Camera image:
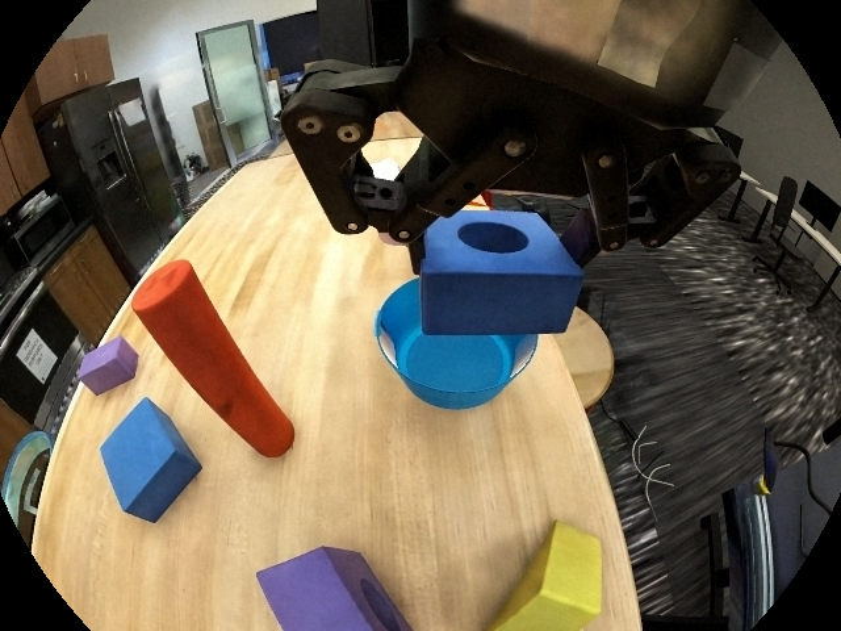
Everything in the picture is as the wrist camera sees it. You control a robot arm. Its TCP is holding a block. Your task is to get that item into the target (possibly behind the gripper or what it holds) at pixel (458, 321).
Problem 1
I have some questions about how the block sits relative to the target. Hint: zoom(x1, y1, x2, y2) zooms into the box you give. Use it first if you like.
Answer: zoom(290, 150, 660, 520)
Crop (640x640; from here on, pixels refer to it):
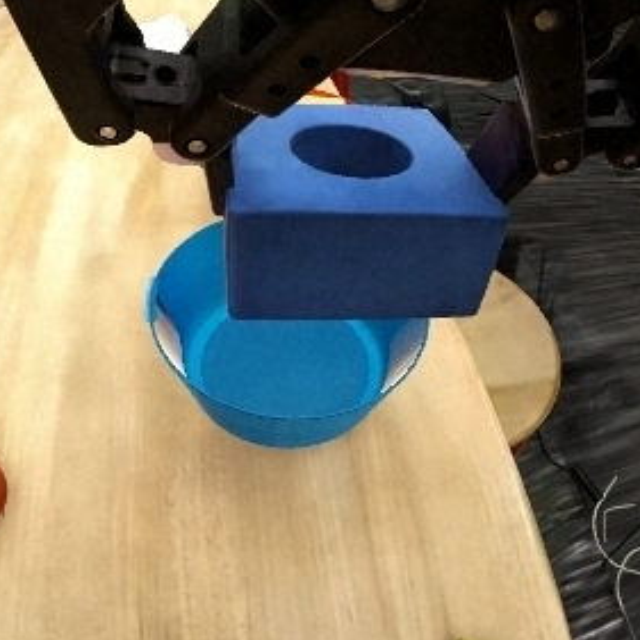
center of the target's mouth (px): [291, 297]
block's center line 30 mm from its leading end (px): [347, 167]
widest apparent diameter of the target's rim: 272 px
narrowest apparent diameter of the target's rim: 201 px
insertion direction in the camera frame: [0.04, 0.70, 0.72]
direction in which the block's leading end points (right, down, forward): [0.01, 0.78, 0.63]
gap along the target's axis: 45.8 mm
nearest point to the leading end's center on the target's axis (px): [297, 211]
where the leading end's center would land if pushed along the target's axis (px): [324, 331]
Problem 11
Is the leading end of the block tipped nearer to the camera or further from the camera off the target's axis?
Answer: nearer
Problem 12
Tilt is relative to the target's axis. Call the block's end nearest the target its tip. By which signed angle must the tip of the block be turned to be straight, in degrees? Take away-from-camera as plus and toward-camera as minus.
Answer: +7°
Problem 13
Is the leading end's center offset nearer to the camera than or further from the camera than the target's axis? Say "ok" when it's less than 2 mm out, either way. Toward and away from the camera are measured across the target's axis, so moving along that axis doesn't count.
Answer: nearer
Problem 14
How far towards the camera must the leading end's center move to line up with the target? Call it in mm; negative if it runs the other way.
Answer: -16.9
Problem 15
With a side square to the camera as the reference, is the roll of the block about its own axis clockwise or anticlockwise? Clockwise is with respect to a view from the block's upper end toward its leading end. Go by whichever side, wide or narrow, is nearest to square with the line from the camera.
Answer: anticlockwise
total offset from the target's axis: 22.7 mm
